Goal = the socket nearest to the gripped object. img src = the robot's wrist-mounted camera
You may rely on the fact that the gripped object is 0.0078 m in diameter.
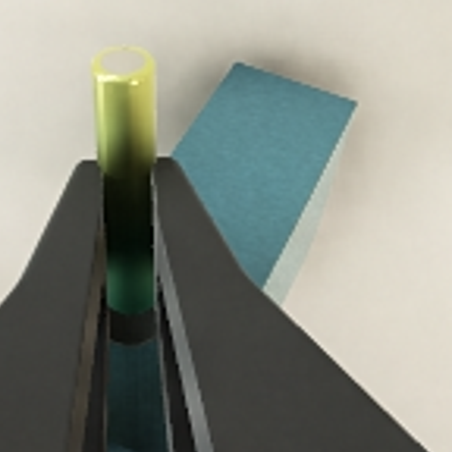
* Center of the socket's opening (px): (127, 319)
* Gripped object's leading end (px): (131, 301)
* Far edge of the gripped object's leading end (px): (134, 282)
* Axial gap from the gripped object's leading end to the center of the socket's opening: 1.7 mm
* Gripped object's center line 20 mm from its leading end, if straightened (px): (148, 199)
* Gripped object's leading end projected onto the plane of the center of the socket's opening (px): (130, 308)

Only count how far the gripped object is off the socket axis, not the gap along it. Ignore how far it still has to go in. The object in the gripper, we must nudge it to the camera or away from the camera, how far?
To the camera, 2.3 mm.

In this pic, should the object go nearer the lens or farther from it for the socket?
Nearer

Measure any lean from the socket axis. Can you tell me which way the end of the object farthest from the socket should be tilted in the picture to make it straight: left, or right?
Right

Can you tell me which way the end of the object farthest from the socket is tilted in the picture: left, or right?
Left
